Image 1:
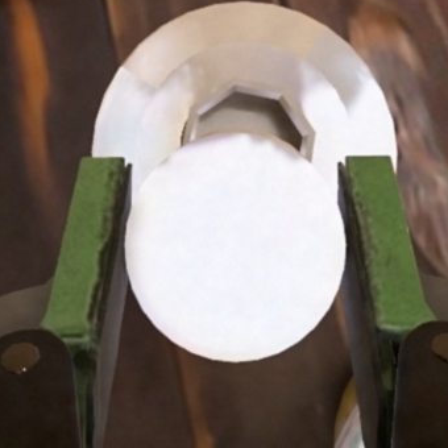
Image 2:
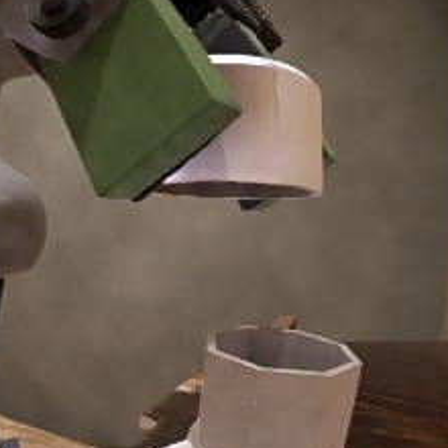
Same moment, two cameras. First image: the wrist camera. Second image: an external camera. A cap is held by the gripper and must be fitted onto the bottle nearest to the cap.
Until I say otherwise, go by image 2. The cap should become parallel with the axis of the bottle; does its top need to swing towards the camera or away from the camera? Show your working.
If it were straight, the cap would be seen about 92° from end-on
It's seen about 95° from end-on
Its top leans 95 - 92 = 3° away from the camera, so its lower end points towards the camera
Final answer: Towards

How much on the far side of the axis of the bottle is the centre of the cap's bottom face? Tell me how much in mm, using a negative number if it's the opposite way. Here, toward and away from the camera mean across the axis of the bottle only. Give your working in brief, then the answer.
Lower end at (229, 191), bottle at (281, 347)
Gap along the axis ≈ 25.2 mm
Pushed straight on, it lands at (219, 327)
Its miss has a component of 12.0 px away from the camera
Scale that way ≈ 1.46 px/mm
Offset = 12.0 / 1.46 = 8.2 mm
Final answer: +8.2

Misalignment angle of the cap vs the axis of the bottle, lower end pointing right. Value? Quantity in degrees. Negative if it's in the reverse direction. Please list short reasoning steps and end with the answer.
Lower end at (229, 191)
20 mm back along its center line: (228, 86)
If it were straight, that would be at (234, 84)
The difference has a component of 6.4 px left
At about 5.54 px/mm, that's 6.4 / 5.54 = 1.2 mm
Its top leans asin(1.2 / 20) = 3° that way, so its lower end points right
Final answer: +3

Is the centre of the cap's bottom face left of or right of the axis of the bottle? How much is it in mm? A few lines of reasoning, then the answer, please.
Lower end at (229, 191), bottle at (281, 347)
Gap along the axis ≈ 25.2 mm
Pushed straight on, it lands at (219, 327)
Its miss has a component of 64.3 px left
Scale that way ≈ 5.59 px/mm
Offset = 64.3 / 5.59 = 11.5 mm
Final answer: Left, 11.5 mm

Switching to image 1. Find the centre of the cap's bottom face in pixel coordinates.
(236, 227)

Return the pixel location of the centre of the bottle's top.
(247, 146)

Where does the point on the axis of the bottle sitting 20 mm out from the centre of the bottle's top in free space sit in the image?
(249, 144)

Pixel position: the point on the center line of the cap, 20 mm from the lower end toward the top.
(234, 246)

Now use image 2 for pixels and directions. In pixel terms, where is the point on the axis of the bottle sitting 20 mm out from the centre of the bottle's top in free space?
(294, 227)

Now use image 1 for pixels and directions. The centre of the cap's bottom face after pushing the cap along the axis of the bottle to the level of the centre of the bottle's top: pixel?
(236, 219)

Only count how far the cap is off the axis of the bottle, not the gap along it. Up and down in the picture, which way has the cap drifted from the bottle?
Down

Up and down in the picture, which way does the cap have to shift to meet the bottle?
Up

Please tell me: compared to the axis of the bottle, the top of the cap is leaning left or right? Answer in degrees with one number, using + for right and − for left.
-1

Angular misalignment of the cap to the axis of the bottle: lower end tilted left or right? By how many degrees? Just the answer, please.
Right, 1°
